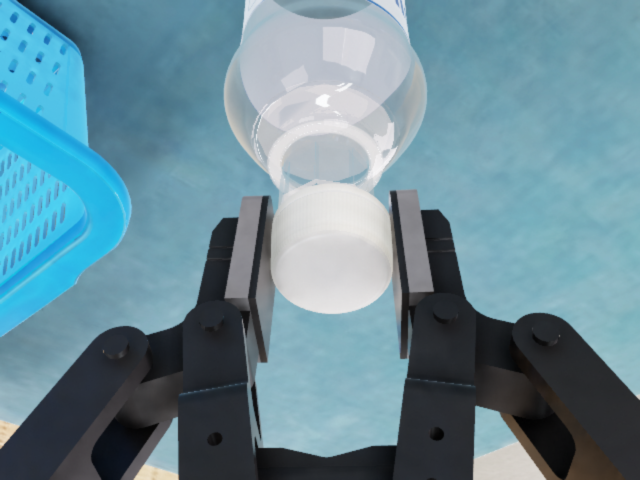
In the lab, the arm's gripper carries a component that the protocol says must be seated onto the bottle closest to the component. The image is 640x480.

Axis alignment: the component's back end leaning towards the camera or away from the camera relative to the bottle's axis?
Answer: towards
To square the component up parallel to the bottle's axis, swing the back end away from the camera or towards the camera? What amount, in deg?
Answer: 7° away
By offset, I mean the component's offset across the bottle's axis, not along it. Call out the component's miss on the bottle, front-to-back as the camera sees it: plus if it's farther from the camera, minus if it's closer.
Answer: +2.6 mm
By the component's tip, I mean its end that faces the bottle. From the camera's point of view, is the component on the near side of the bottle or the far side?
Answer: The far side.
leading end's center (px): (331, 229)
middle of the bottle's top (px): (325, 213)
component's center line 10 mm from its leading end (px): (331, 256)
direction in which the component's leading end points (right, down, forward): [0.02, -0.68, 0.74]
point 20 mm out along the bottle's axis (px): (326, 275)
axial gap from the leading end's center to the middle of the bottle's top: 3.2 mm
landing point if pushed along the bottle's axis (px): (331, 220)
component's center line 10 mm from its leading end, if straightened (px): (332, 260)
